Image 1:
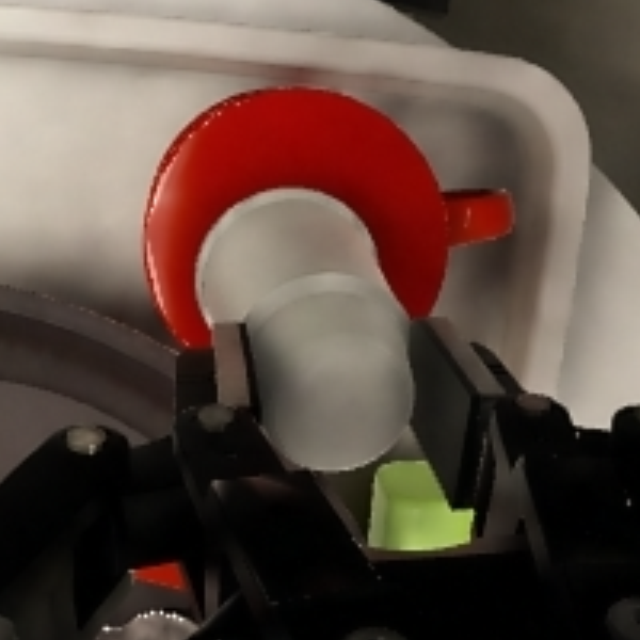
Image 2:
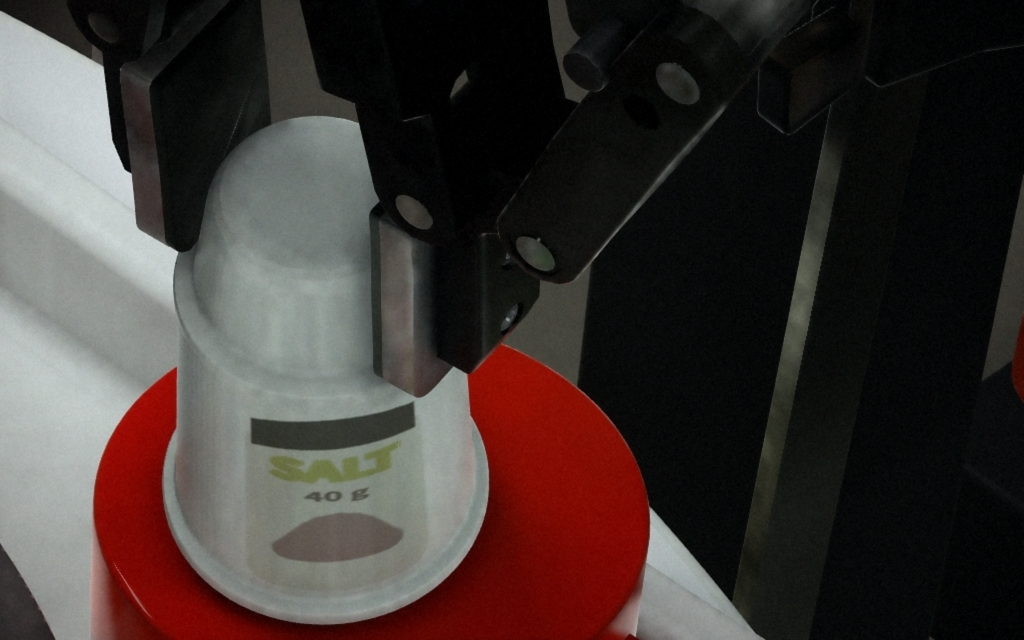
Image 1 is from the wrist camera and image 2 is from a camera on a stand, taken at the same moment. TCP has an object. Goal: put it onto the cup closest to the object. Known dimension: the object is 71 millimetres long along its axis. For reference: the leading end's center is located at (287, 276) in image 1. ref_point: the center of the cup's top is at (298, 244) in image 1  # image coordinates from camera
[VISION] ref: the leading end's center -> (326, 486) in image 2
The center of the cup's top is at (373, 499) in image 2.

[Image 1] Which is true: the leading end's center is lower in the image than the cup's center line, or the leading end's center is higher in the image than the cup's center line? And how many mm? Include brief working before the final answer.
Leading end at (287, 276), cup at (298, 244)
Gap along the axis ≈ 6.5 mm
Pushed straight on, it lands at (285, 273)
Its miss has a component of 29.4 px down in the image
Scale that way ≈ 3.85 px/mm
Offset = 29.4 / 3.85 = 7.6 mm
Final answer: 7.6 mm lower
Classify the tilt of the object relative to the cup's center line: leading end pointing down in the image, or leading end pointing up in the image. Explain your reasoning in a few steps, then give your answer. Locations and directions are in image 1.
Leading end at (287, 276)
50 mm back along its center line: (323, 363)
If it were straight, that would be at (303, 311)
The difference has a component of 52.9 px down in the image
At about 4.98 px/mm, that's 52.9 / 4.98 = 10.6 mm
Its rear end leans asin(10.6 / 50) = 12° that way, so its leading end points up in the image
Final answer: Up
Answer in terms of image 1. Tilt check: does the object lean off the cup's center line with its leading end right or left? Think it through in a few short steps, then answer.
Leading end at (287, 276)
50 mm back along its center line: (323, 363)
If it were straight, that would be at (303, 311)
The difference has a component of 22.0 px right
At about 5.03 px/mm, that's 22.0 / 5.03 = 4.4 mm
Its rear end leans asin(4.4 / 50) = 5° that way, so its leading end points left
Final answer: Left
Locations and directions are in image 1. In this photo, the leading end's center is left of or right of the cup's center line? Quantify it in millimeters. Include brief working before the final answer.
Leading end at (287, 276), cup at (298, 244)
Gap along the axis ≈ 6.5 mm
Pushed straight on, it lands at (285, 273)
Its miss has a component of 11.9 px left
Scale that way ≈ 3.84 px/mm
Offset = 11.9 / 3.84 = 3.1 mm
Final answer: 3.1 mm left
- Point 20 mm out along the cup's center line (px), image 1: (304, 252)
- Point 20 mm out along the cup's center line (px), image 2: (380, 399)
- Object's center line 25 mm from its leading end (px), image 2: (322, 388)
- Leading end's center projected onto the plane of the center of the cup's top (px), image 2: (324, 518)
